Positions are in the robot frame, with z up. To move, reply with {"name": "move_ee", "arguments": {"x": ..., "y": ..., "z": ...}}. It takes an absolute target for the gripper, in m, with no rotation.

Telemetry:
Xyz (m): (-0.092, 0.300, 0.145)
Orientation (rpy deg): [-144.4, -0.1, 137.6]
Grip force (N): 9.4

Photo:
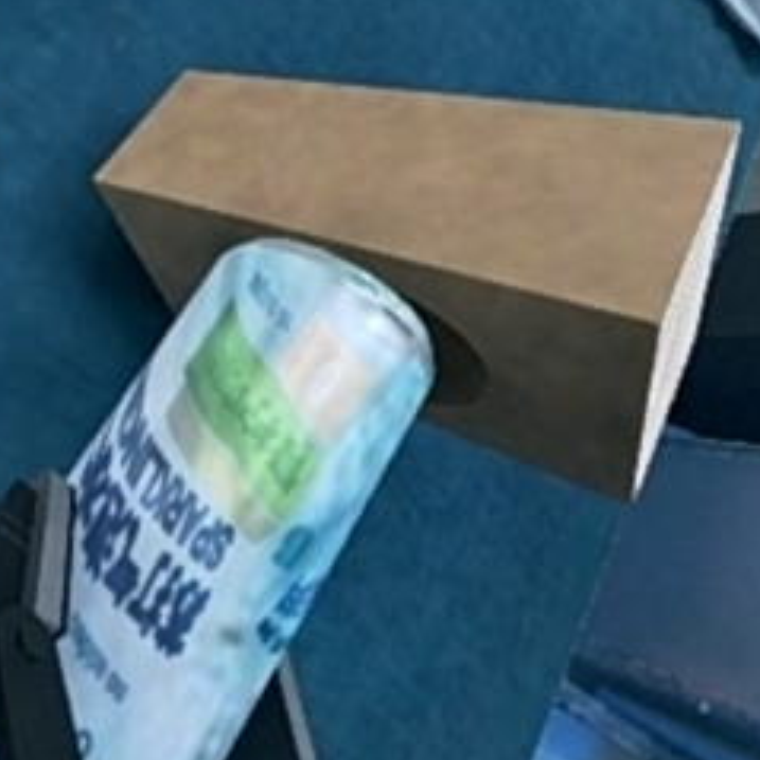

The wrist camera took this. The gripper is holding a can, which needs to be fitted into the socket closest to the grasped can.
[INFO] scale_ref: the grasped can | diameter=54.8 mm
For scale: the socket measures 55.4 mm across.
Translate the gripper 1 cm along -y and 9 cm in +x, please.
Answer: {"name": "move_ee", "arguments": {"x": -0.002, "y": 0.290, "z": 0.145}}
